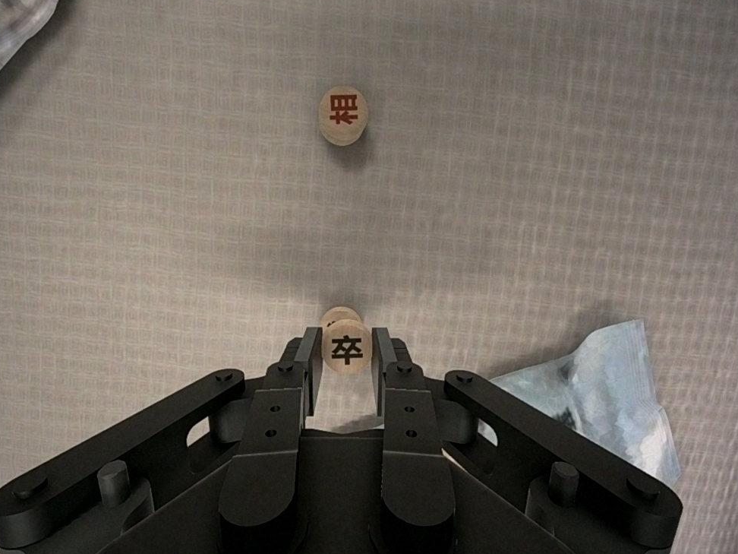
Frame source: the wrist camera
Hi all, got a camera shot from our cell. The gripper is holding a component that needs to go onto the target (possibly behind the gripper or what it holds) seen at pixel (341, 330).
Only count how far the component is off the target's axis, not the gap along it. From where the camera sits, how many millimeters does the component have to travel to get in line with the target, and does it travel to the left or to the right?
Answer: 3 mm, to the left
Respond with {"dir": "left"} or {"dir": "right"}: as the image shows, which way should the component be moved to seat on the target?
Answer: {"dir": "left"}
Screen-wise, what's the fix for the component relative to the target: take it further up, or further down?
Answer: Take it further down on the screen.
